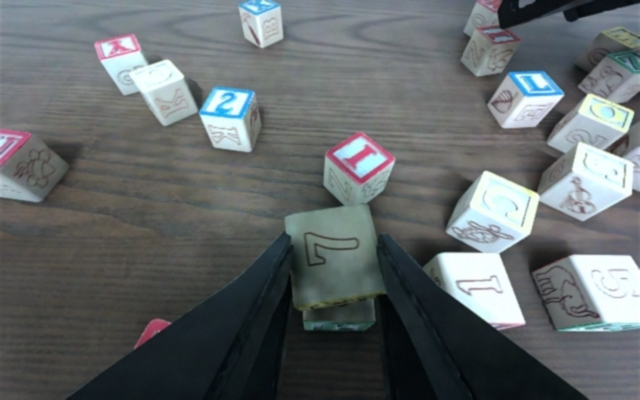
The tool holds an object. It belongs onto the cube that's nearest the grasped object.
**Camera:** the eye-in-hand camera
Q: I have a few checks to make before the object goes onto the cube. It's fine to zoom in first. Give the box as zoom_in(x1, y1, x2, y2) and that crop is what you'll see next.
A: zoom_in(230, 170, 420, 360)
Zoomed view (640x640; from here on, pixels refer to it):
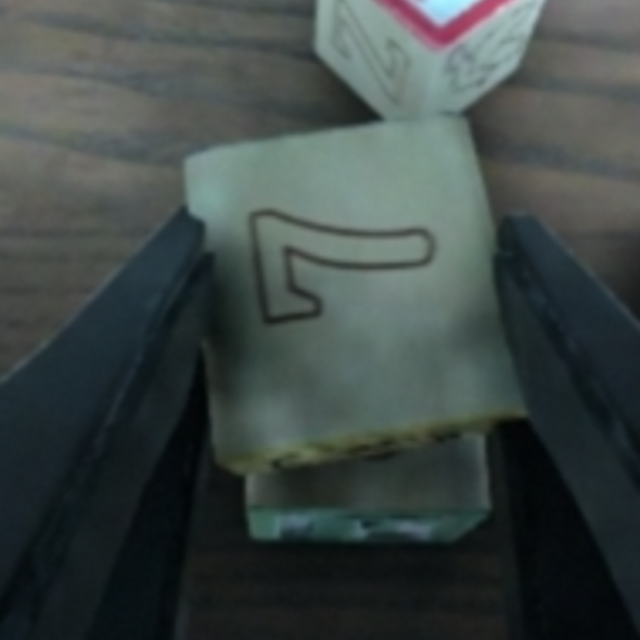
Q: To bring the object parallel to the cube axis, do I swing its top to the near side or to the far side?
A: Far side
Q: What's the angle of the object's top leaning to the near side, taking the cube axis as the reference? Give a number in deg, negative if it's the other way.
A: 8
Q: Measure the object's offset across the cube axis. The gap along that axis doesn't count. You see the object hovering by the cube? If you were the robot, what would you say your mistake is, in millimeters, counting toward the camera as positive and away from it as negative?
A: -4.6 mm
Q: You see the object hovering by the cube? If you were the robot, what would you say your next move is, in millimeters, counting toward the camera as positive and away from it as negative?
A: +4.6 mm
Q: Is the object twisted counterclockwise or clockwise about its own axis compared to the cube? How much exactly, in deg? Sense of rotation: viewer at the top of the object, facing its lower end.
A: Counterclockwise, 9°
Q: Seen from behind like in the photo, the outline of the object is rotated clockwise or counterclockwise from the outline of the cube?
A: counterclockwise
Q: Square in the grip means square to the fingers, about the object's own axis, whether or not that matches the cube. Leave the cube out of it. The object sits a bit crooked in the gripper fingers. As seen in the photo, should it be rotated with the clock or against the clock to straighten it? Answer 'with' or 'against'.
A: with
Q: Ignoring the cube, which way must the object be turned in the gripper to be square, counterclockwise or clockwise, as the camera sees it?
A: It must be turned clockwise in the gripper.
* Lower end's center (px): (342, 328)
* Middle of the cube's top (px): (367, 383)
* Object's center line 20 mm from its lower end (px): (348, 294)
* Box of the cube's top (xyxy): [249, 269, 491, 514]
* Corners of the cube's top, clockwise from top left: (258, 269), (468, 273), (491, 514), (249, 510)
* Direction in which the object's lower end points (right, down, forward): [0.01, 0.41, 0.91]
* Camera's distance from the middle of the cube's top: 12.0 cm
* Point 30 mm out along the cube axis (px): (393, 301)
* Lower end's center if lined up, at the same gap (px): (370, 374)
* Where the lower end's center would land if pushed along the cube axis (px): (340, 338)
